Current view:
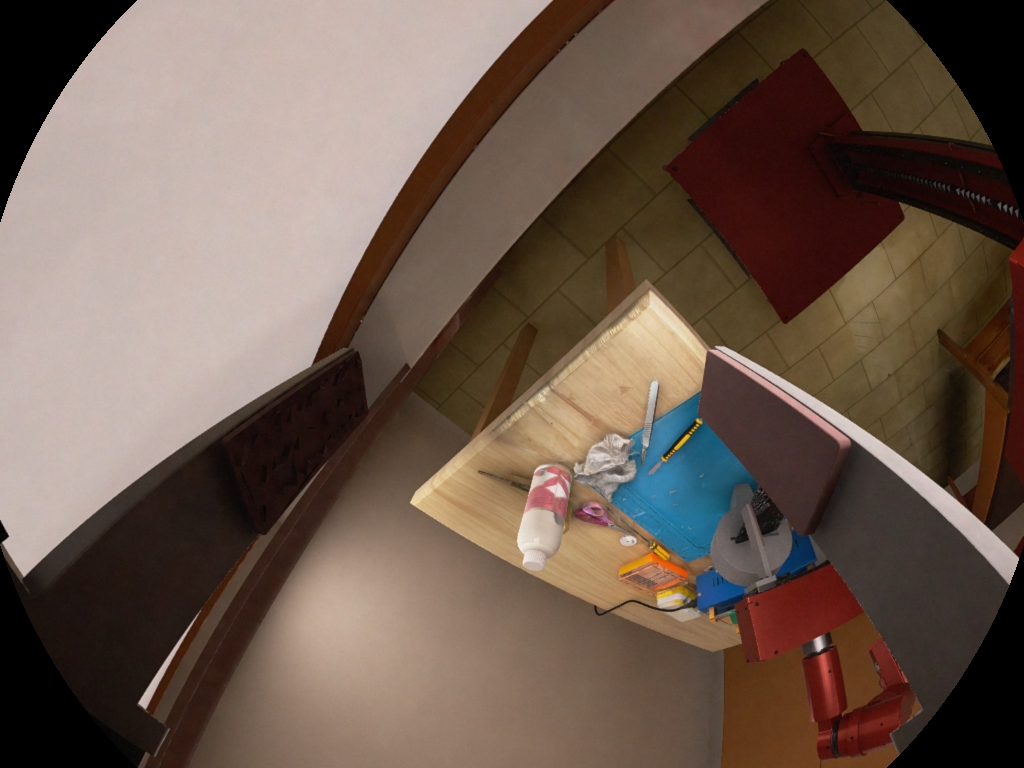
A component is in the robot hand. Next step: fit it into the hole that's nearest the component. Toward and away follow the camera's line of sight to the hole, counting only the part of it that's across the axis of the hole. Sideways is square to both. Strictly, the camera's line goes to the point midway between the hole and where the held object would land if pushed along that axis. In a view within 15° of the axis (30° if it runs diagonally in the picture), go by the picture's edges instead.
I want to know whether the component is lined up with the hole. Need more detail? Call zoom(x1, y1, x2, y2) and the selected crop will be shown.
zoom(710, 460, 810, 560)
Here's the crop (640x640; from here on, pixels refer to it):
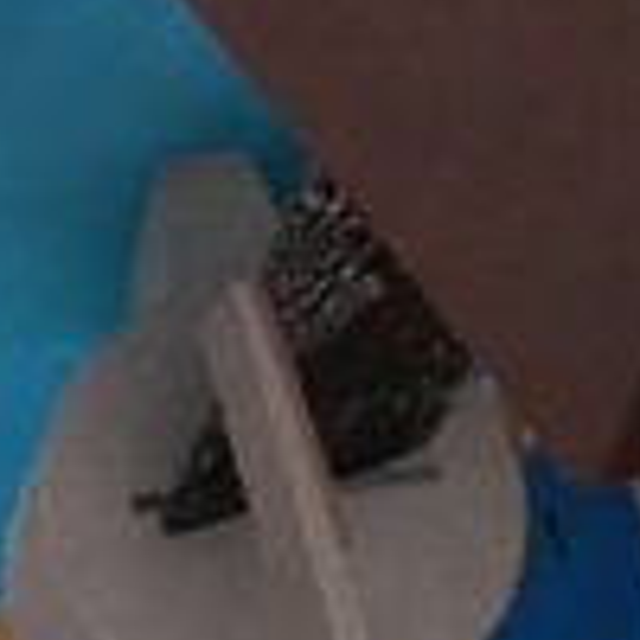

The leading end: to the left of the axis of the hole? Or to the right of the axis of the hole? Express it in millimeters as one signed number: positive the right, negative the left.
+2

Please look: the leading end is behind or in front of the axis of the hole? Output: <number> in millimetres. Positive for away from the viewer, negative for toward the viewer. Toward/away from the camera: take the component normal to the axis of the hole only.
-1

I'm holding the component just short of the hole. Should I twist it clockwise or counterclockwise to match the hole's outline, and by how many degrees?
Clockwise, 13 degrees.

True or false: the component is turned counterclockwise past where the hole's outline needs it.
True

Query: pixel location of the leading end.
[293, 493]

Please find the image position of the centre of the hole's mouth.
[288, 489]

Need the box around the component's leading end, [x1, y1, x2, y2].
[164, 447, 416, 539]

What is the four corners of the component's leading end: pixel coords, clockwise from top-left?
[164, 531], [412, 447], [416, 454], [167, 539]

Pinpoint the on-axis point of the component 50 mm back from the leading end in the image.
[358, 361]

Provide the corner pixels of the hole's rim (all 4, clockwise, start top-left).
[128, 495], [436, 461], [441, 480], [132, 515]

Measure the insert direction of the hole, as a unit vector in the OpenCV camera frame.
[0.20, 0.83, 0.52]

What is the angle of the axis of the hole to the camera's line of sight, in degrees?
37°

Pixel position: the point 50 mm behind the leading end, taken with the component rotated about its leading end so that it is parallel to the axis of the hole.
[357, 358]

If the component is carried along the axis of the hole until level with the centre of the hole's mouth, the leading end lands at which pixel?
[292, 496]
